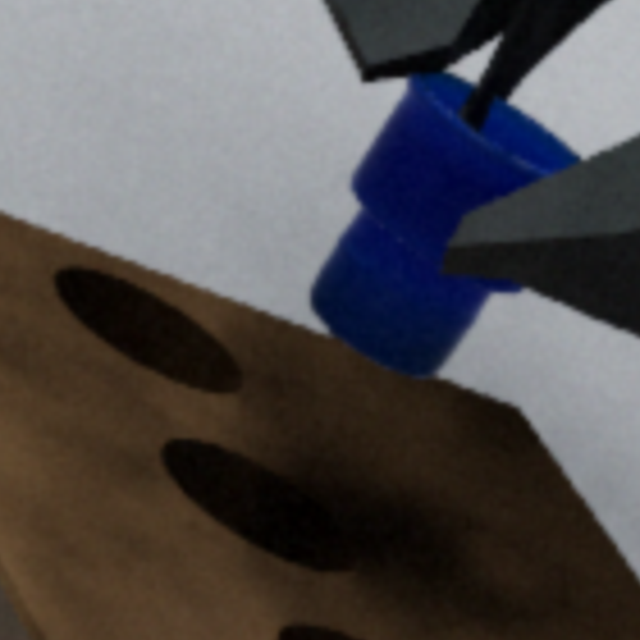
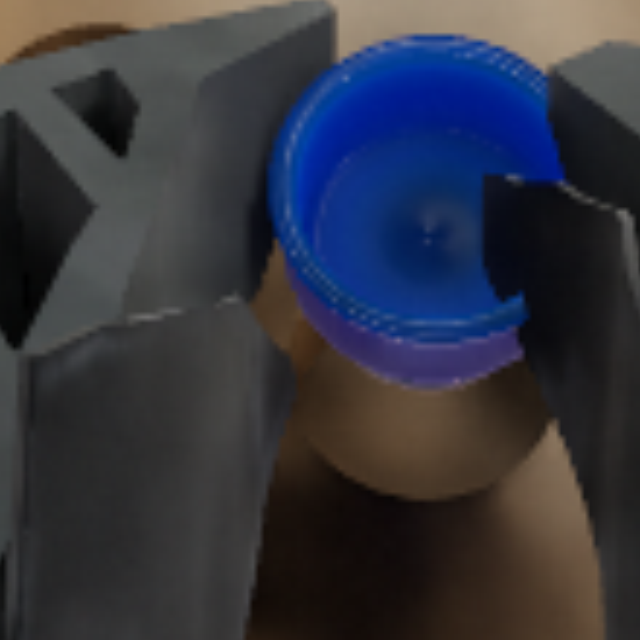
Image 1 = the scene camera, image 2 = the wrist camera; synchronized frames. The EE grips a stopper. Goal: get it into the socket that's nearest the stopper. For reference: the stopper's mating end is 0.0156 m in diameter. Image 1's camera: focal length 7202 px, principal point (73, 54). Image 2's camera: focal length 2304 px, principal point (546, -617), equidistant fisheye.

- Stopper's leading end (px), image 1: (367, 341)
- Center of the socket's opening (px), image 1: (259, 505)
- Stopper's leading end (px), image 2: (427, 299)
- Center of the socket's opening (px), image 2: (424, 369)
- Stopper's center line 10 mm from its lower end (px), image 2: (431, 244)
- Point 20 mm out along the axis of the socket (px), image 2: (431, 253)
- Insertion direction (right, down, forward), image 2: [-0.06, 0.69, 0.72]
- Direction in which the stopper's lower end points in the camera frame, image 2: [-0.07, 0.64, 0.76]
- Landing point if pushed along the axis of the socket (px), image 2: (423, 384)
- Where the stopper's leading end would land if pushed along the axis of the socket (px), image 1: (266, 505)
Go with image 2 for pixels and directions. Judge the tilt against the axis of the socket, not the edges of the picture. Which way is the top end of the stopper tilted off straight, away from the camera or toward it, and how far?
Toward the camera, 3.6 degrees
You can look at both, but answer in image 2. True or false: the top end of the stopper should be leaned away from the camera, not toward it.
True
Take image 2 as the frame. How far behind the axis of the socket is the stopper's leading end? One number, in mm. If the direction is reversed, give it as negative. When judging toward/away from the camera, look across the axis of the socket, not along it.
-1.0
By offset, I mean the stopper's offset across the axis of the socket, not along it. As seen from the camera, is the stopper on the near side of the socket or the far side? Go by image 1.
far
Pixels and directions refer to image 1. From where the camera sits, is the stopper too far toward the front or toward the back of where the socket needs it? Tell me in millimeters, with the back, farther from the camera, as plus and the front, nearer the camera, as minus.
+0.9 mm
